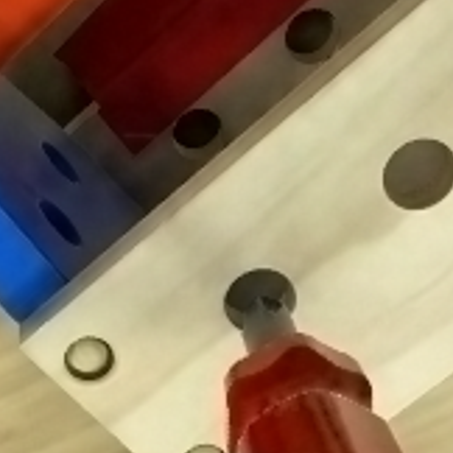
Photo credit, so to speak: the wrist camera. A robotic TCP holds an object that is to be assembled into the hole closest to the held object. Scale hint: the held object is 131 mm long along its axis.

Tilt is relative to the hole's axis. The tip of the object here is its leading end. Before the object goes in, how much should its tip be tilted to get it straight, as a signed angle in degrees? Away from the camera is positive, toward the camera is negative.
-9°
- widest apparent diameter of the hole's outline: 72 px
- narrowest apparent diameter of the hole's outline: 62 px
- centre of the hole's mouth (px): (260, 301)
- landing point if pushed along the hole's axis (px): (257, 300)
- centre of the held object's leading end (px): (259, 305)
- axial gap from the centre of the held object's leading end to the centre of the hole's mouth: 2.4 mm
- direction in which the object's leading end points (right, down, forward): [-0.01, -0.39, 0.92]
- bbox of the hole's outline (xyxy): [224, 269, 295, 333]
